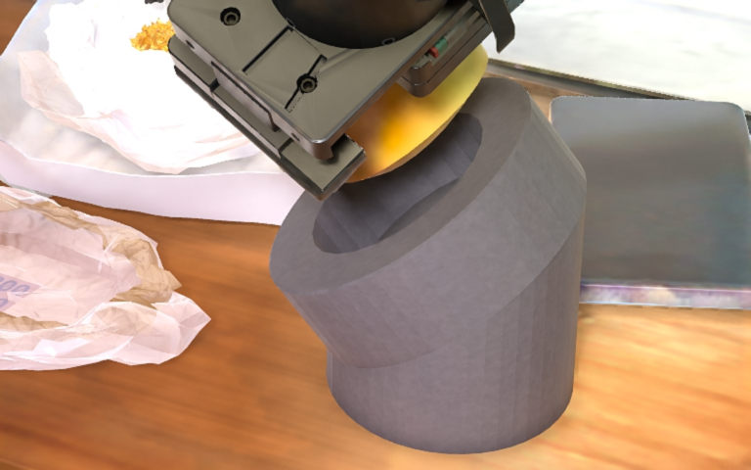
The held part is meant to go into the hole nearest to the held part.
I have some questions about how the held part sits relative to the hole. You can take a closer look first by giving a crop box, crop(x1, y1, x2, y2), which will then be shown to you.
crop(210, 0, 590, 380)
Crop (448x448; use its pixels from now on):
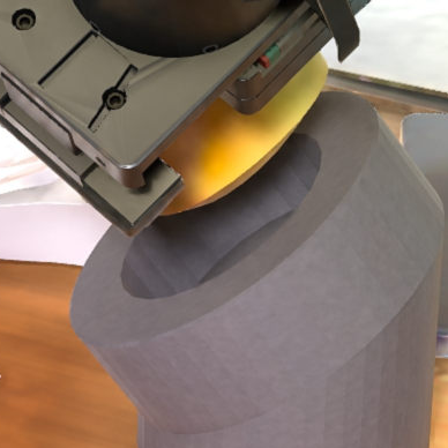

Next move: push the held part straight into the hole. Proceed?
Not yet. Tilt the held part's tail end 5° right and 5° towards the camera, pivoting on its leading end. Shift the held part 17.2 mm left and 1.7 mm towards the camera. Then guide it straight in.

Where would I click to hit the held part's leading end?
(247, 145)

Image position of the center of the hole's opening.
(220, 214)

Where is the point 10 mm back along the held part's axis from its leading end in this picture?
(223, 120)

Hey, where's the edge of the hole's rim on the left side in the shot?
(123, 288)

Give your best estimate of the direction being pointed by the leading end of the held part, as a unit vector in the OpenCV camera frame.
[0.66, 0.68, 0.32]

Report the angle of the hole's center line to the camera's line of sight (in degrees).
67

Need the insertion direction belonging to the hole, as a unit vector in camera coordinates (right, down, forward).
[0.57, 0.72, 0.40]

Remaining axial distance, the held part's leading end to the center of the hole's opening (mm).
10.5 mm

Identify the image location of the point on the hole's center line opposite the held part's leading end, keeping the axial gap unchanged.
(198, 186)

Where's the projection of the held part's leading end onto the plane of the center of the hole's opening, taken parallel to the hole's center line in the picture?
(268, 174)
